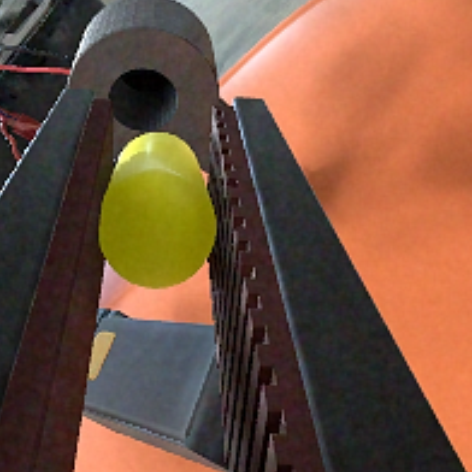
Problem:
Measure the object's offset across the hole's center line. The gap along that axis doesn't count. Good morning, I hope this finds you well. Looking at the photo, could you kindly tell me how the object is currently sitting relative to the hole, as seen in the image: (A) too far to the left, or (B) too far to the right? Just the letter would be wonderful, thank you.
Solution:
B
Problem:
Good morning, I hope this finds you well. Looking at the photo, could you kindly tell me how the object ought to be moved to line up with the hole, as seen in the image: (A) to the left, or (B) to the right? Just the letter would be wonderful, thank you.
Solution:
A
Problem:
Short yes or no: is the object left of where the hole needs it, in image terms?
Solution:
No
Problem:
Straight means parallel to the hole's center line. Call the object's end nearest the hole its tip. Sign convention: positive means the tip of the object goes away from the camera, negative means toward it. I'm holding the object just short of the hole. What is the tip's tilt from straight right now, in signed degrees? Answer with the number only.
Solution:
23
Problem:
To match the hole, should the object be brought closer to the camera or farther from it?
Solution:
Farther
